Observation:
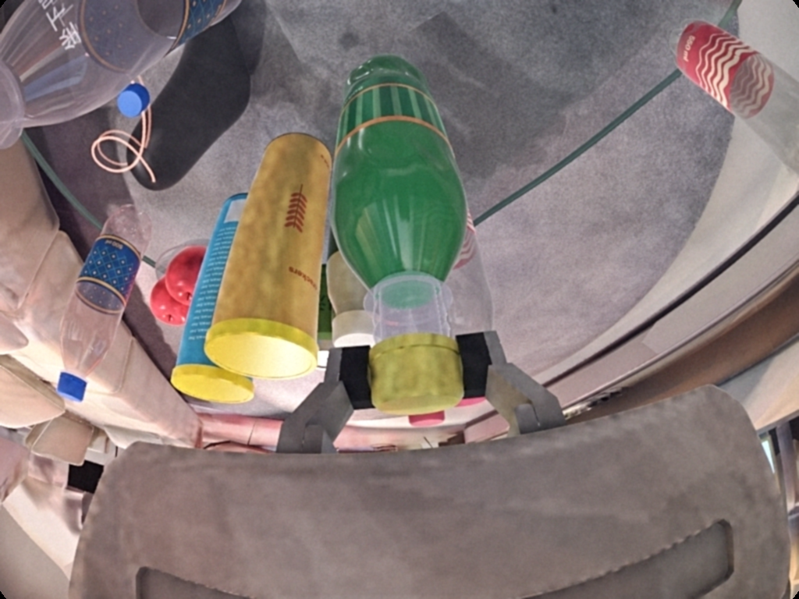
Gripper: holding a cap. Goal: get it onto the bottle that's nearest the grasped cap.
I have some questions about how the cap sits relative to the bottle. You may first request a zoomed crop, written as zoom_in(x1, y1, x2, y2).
zoom_in(350, 280, 470, 400)
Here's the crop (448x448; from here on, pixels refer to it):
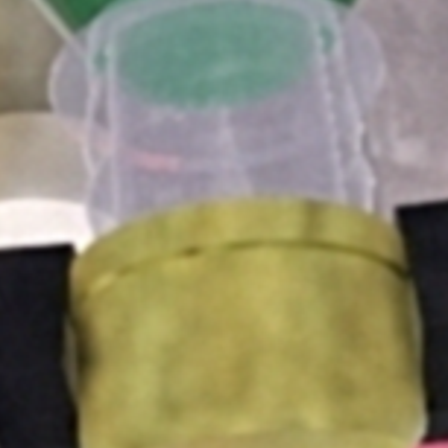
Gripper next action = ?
It's lined up and straight, so push it straight on.
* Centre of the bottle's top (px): [234, 248]
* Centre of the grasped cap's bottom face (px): [238, 269]
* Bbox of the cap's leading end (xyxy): [70, 197, 404, 325]
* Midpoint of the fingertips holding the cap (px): [238, 257]
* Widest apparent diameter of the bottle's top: 276 px
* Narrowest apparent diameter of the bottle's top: 113 px
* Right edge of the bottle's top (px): [372, 233]
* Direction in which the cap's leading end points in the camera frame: [-0.07, -0.85, 0.52]
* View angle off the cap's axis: 68.0°
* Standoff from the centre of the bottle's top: 1.5 mm
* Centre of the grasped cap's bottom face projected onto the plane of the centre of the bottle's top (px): [236, 254]
